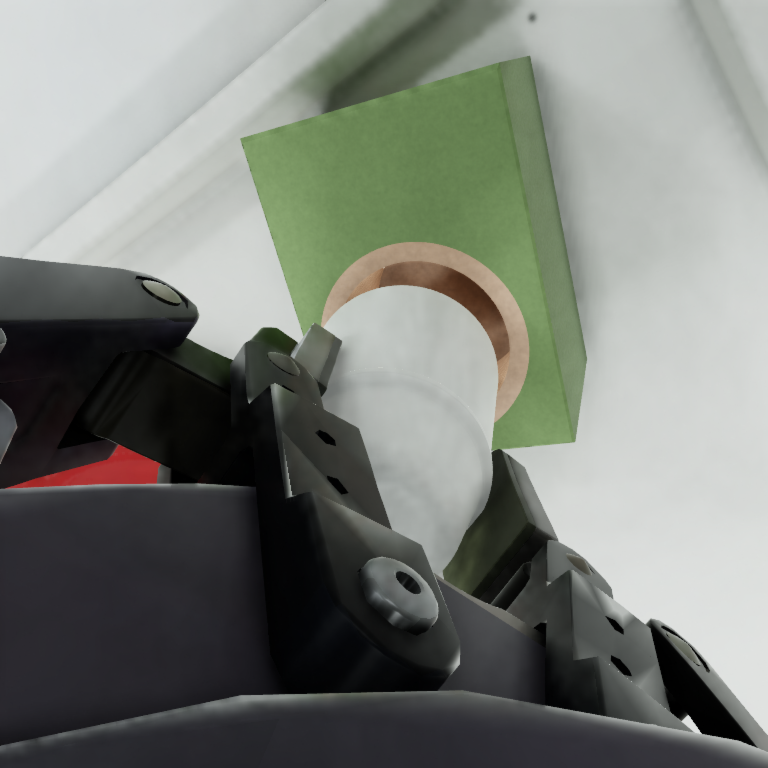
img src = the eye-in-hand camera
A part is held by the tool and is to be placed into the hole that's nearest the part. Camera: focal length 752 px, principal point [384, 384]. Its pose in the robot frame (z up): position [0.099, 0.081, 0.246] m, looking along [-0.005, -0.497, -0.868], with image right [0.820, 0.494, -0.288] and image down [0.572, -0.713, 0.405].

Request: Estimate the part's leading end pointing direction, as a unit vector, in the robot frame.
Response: [-0.14, -0.15, -0.98]

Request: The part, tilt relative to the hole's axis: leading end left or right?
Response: Left

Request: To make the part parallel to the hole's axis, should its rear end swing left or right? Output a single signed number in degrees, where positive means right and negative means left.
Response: -11

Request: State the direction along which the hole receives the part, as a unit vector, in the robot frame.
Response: [0.00, 0.00, -1.00]

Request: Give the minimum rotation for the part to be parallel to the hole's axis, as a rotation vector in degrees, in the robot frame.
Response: [8, -8, 0]

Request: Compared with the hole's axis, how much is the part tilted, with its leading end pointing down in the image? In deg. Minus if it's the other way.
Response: 3

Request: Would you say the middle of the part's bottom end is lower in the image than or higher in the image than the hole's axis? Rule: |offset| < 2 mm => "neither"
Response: neither

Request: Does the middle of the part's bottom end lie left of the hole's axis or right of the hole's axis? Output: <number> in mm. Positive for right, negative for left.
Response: 0.1

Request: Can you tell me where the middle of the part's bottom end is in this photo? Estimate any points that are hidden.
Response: [403, 375]

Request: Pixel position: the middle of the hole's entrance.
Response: [421, 347]

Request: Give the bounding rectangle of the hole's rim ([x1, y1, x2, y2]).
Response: [338, 261, 509, 426]

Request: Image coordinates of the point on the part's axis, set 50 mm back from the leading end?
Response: [383, 474]

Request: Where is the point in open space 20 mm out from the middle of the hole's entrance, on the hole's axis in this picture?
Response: [400, 377]

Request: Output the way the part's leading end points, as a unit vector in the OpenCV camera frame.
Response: [0.10, -0.37, 0.92]

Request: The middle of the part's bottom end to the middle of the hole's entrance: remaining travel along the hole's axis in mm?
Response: 17.5 mm

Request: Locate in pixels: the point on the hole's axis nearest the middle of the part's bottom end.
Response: [403, 373]

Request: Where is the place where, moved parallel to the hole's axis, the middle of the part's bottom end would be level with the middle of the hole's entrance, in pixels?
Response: [421, 349]
